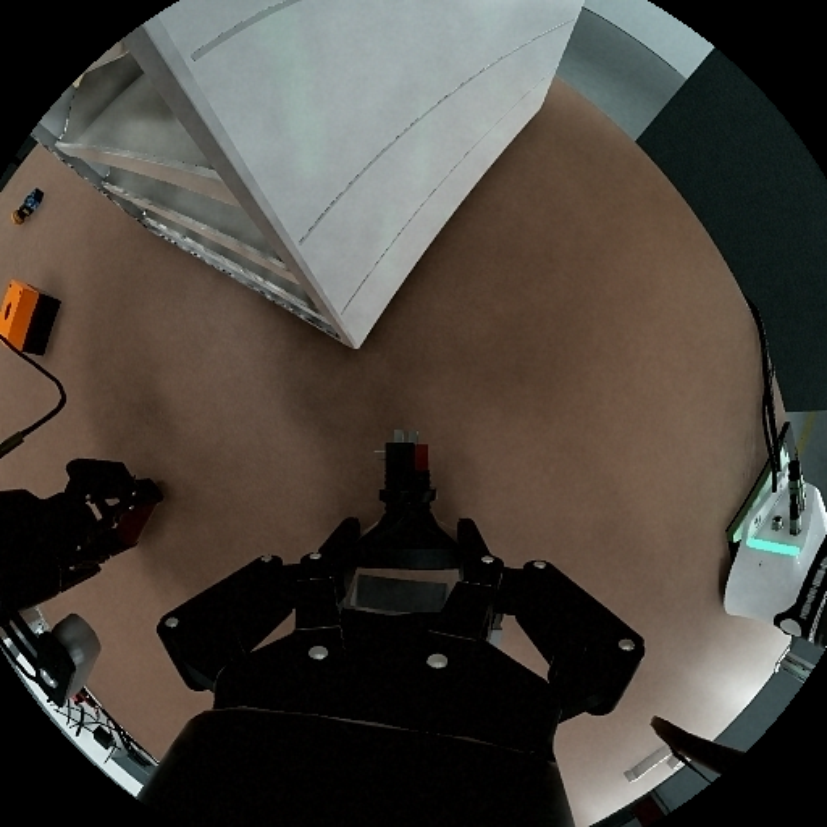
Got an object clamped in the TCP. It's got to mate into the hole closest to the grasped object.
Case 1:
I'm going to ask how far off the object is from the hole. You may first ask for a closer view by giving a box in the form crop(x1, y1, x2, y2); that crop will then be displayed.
crop(270, 410, 530, 670)
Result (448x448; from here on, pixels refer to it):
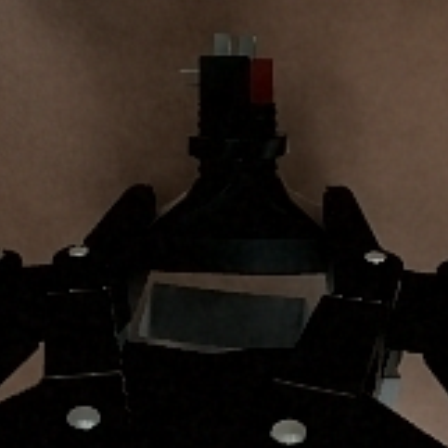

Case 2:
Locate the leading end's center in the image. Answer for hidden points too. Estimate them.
(238, 254)

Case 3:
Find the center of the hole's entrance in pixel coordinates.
(230, 317)

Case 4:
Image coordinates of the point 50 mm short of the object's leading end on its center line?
(237, 85)

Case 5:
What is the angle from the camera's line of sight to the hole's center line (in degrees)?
60°

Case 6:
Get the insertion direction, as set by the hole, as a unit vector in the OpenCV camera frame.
[-0.13, 0.99, -0.03]

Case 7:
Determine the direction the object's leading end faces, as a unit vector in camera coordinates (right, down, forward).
[0.01, 0.99, -0.11]

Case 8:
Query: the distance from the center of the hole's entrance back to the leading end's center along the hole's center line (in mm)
21.9 mm

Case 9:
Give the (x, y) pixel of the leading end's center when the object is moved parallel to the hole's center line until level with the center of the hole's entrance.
(229, 317)

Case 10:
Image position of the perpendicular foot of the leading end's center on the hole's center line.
(239, 254)

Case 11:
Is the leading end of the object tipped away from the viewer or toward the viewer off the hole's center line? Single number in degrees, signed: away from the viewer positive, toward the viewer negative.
-4

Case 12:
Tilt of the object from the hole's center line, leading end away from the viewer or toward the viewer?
Toward

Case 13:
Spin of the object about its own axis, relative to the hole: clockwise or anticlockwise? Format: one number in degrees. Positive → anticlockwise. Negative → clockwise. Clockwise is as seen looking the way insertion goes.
-6

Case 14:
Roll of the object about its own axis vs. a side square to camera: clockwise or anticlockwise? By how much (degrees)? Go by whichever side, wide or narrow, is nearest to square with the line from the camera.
Clockwise, 4°
